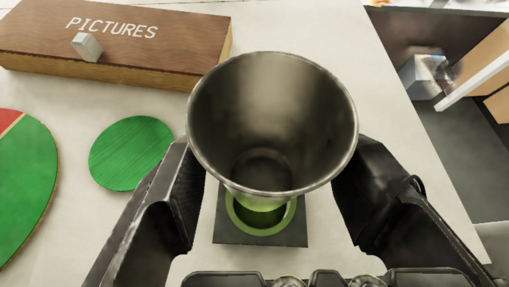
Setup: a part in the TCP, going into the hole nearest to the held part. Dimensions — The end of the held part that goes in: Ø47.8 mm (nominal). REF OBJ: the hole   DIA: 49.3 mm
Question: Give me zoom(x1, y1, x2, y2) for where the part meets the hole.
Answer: zoom(160, 90, 350, 280)
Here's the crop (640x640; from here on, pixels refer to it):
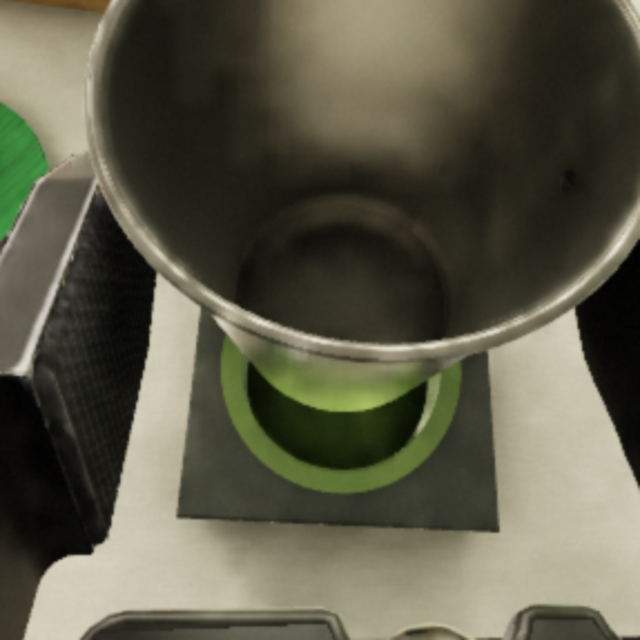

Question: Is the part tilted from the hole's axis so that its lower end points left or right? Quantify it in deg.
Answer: 0°

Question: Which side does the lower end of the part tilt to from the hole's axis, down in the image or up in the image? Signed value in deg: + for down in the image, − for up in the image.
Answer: 1

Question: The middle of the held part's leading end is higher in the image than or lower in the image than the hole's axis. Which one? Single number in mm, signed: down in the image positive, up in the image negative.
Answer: -6

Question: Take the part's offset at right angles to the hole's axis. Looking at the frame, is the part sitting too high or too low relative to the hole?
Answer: Too high
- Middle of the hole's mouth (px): (341, 361)
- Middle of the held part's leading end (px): (342, 301)
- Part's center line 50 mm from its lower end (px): (357, 199)
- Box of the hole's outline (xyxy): [241, 266, 440, 469]
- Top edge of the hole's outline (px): (339, 266)
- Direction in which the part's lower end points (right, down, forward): [-0.02, 0.45, 0.89]
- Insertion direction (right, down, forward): [-0.02, 0.44, 0.90]
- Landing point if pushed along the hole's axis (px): (335, 338)
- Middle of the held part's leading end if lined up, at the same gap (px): (349, 329)
